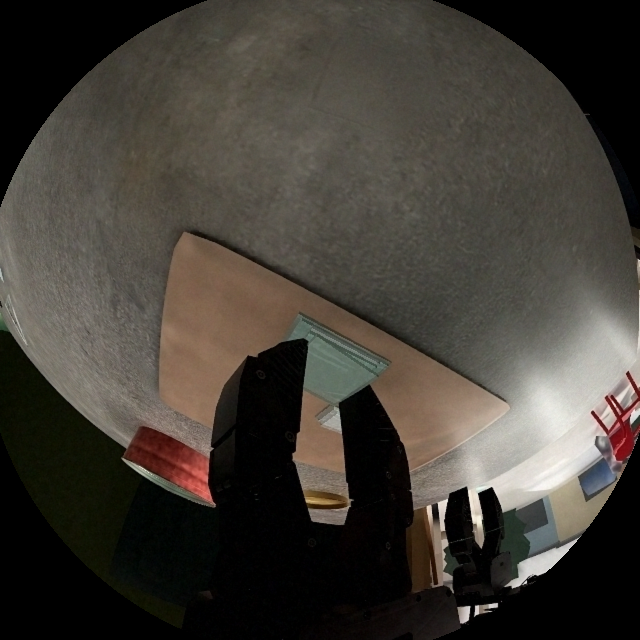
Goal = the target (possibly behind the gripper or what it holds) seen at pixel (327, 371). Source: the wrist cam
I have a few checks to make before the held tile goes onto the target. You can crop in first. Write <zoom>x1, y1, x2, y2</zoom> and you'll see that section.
<zoom>220, 250, 420, 450</zoom>
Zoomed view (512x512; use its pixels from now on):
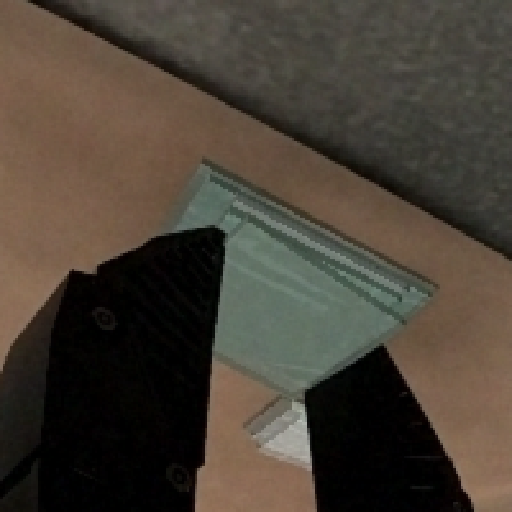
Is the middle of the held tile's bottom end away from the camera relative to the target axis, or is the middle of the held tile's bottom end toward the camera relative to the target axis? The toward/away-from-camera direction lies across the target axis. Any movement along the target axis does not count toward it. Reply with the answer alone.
Toward
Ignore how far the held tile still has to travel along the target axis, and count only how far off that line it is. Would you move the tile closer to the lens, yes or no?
No
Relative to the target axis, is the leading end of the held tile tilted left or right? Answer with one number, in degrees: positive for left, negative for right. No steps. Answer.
0
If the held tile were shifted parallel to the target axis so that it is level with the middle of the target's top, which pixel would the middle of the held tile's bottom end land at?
(277, 294)
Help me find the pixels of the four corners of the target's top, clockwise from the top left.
(228, 211), (404, 302), (311, 385), (154, 314)
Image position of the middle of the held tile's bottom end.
(274, 316)
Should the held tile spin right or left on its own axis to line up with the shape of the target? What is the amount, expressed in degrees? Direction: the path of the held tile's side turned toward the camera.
Left, 7°
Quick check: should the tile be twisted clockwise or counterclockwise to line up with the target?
counterclockwise
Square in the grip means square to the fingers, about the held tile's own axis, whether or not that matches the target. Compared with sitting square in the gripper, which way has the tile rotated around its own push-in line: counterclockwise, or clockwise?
It has rotated counterclockwise, by 2 degrees.
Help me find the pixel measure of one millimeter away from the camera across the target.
2.5
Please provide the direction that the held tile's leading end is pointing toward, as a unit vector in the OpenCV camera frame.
[0.10, -0.55, 0.83]
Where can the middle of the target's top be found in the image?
(275, 310)
